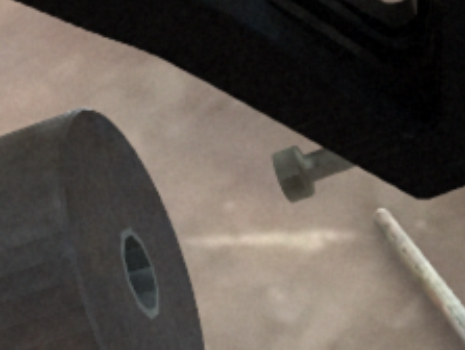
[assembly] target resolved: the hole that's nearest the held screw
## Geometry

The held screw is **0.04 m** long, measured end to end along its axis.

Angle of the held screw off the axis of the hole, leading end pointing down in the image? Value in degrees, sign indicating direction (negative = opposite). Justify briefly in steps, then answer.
Leading end at [281, 178]
10 mm back along its center line: [363, 148]
If it were straight, that would be at [364, 152]
The difference has a component of 3.8 px up in the image
At about 8.71 px/mm, that's 3.8 / 8.71 = 0.4 mm
Its back end leans asin(0.4 / 10) = 2° that way, so its leading end points down in the image
Answer: 2
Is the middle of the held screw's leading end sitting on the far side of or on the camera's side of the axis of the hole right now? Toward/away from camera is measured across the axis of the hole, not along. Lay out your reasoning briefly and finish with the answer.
Leading end at [281, 178], hole at [140, 273]
Gap along the axis ≈ 21.0 mm
Pushed straight in, it lands at [119, 229]
Its miss has a component of 6.9 px towards the camera
Scale that way ≈ 2.4 px/mm
Offset = 6.9 / 2.4 = 2.9 mm
Answer: Camera's side
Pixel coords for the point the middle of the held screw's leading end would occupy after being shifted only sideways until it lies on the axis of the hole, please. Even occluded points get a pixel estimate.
[301, 224]
